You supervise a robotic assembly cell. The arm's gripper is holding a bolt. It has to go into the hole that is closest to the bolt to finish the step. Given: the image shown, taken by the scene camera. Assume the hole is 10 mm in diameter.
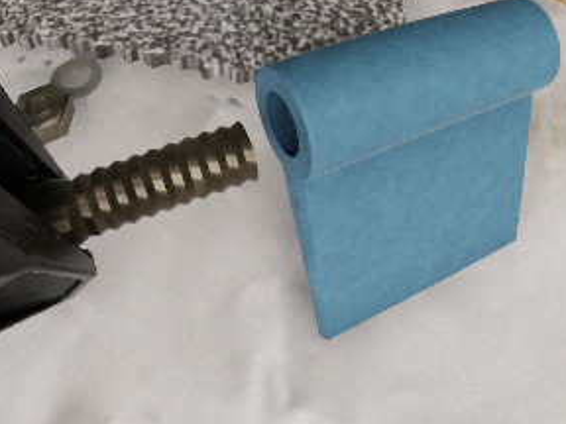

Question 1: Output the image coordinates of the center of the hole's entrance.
(281, 124)

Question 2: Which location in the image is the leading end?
(246, 151)

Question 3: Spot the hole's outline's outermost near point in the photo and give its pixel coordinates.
(293, 119)

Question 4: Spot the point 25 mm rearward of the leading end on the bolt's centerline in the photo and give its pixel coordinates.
(61, 215)

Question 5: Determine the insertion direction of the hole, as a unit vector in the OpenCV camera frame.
[0.85, -0.40, 0.34]

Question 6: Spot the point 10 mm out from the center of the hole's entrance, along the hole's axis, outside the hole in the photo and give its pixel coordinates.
(216, 149)

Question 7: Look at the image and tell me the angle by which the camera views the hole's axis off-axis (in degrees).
71 deg

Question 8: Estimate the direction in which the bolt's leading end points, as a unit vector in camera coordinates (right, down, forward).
[0.89, -0.34, 0.30]

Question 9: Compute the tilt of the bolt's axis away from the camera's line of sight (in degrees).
77 deg

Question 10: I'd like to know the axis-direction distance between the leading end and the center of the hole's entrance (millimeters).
7.4 mm

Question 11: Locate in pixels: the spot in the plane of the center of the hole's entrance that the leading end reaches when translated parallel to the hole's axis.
(296, 132)

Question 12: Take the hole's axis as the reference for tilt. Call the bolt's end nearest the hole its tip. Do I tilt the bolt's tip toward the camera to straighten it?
No.

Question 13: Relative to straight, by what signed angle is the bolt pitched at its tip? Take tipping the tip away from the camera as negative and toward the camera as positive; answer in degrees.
+3°

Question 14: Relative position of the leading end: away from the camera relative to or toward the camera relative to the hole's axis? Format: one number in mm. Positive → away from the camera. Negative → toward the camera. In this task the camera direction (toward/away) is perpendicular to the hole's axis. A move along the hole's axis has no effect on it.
-4.5

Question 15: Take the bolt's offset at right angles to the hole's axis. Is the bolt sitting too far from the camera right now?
No

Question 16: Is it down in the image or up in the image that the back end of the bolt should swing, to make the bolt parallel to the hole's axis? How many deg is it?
Down, 4 deg

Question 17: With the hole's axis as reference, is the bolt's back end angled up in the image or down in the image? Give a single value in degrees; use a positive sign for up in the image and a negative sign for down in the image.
4
